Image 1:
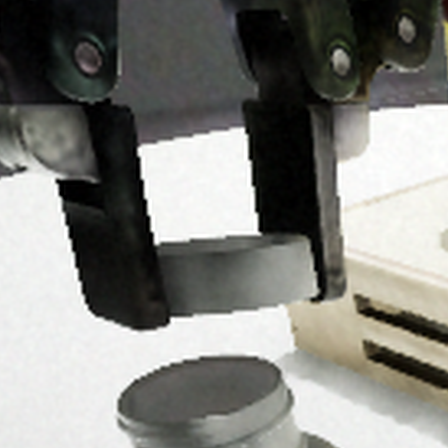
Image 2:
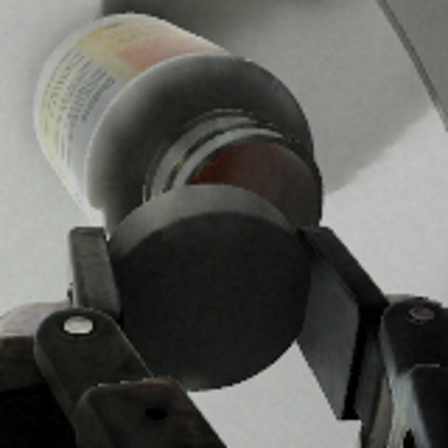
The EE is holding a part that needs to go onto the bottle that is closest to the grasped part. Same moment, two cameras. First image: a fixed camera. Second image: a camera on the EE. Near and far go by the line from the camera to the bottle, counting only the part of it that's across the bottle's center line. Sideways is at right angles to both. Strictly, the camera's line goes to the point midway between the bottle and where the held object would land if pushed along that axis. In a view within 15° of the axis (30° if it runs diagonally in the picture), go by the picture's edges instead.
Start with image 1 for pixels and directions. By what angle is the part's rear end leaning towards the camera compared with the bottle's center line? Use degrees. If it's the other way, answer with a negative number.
-10.4

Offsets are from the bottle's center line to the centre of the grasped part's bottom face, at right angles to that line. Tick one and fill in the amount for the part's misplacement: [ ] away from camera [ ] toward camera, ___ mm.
Away from camera, 14 mm

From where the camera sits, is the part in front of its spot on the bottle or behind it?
behind

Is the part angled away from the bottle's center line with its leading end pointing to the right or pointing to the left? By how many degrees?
4.6 degrees left

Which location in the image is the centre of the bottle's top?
(200, 386)

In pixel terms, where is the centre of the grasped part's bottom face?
(223, 300)

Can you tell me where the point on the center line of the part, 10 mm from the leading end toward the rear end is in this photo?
(212, 249)

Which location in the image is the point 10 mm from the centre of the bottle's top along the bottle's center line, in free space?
(184, 339)

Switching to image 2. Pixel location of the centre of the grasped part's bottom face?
(199, 277)

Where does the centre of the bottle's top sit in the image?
(250, 215)

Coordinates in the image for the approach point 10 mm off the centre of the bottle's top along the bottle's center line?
(270, 232)

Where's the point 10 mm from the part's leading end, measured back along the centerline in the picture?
(208, 305)

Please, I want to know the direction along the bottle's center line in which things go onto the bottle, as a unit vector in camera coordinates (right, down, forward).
[-0.18, -0.29, 0.94]

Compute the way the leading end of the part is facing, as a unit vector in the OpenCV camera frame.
[-0.02, -0.41, 0.91]

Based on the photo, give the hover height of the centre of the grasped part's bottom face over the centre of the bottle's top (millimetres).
12

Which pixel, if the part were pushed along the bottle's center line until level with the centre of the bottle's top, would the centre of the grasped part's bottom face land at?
(179, 254)

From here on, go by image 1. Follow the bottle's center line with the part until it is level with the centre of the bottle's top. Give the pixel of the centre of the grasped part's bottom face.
(239, 353)
